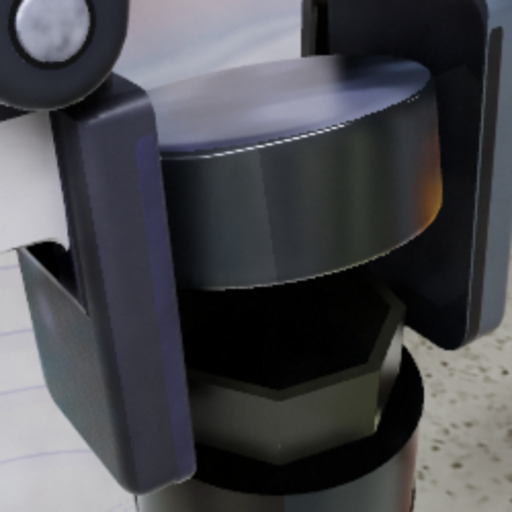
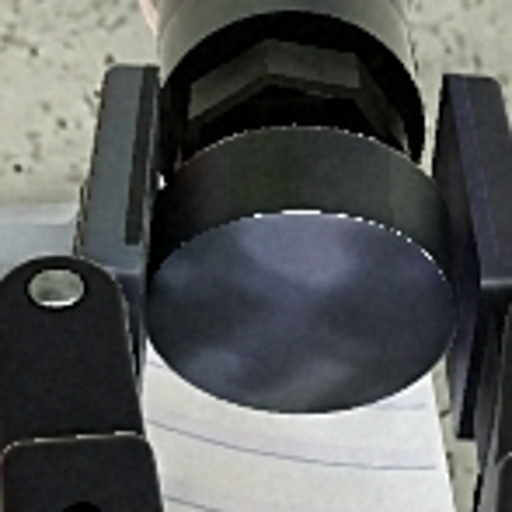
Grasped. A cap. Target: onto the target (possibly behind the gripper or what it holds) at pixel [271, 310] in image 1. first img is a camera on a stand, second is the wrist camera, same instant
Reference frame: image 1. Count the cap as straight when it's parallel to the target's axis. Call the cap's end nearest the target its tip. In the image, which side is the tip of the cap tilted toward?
Right
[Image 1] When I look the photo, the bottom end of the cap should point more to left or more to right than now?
left
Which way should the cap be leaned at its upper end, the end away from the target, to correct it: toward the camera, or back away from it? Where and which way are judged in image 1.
Toward the camera
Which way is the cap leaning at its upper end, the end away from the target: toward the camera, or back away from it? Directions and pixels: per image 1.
Back away from it
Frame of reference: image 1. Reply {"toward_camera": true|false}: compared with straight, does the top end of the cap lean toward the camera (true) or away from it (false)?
{"toward_camera": false}
